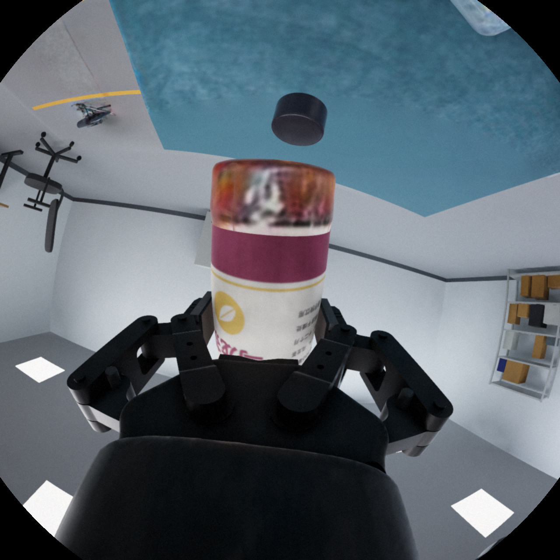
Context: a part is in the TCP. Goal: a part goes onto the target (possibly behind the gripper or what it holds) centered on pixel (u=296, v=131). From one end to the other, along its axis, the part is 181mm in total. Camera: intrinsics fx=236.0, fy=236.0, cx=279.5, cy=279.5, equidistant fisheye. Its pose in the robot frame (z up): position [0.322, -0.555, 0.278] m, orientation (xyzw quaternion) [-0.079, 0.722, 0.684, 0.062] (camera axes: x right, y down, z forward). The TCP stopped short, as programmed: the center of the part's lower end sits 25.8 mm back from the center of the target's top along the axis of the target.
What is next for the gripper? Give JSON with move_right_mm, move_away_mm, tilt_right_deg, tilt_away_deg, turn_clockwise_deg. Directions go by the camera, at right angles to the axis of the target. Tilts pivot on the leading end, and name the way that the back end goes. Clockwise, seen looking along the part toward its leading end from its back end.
{"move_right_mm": 7.6, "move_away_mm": 1.6, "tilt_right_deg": -9, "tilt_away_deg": -26, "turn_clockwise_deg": 0}
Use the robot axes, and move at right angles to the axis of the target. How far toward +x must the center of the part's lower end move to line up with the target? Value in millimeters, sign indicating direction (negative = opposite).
-7.4
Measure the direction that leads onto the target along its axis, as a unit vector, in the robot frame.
[0.00, 0.00, -1.00]
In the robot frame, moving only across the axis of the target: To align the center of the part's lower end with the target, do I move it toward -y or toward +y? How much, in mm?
+y, 2.2 mm
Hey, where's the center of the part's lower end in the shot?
[274, 163]
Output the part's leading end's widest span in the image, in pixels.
114 px
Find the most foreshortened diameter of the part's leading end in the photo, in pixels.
10 px
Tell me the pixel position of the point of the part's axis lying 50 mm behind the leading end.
[268, 254]
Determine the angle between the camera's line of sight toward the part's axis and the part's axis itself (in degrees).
86°
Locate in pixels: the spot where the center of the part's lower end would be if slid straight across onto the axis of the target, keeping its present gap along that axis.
[288, 168]
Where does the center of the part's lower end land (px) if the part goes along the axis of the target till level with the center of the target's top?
[284, 127]
